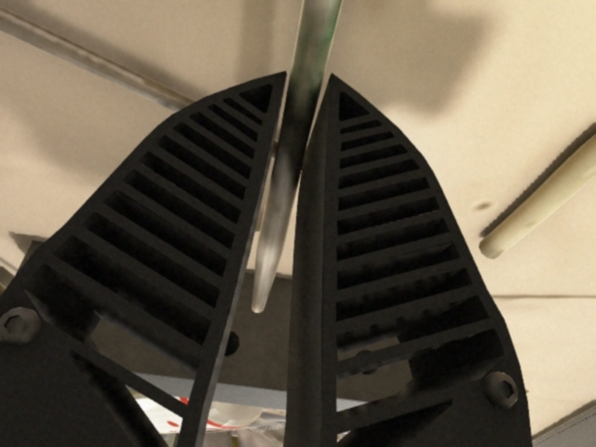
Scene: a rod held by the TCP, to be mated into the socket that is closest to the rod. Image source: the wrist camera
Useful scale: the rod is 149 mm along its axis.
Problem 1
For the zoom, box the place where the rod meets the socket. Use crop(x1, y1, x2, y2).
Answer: crop(160, 250, 310, 400)
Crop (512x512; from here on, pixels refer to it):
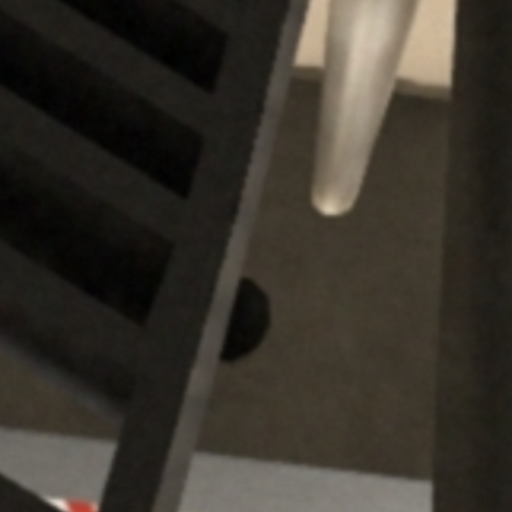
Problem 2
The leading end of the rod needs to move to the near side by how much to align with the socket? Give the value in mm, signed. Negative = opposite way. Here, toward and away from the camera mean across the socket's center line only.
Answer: 3.4
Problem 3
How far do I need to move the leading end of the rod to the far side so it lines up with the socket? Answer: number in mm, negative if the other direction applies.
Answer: -3.4
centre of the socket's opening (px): x=227, y=317
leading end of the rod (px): x=333, y=193
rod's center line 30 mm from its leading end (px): x=367, y=38
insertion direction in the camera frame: [-0.16, 0.54, 0.83]
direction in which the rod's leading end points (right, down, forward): [-0.16, 0.54, 0.83]
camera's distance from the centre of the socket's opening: 16.5 cm
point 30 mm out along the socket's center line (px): x=236, y=211
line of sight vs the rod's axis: 23 degrees
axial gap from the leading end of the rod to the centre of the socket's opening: 28.9 mm
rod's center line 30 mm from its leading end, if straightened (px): x=368, y=39
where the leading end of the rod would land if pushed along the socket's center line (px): x=310, y=297
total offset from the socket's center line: 8.9 mm
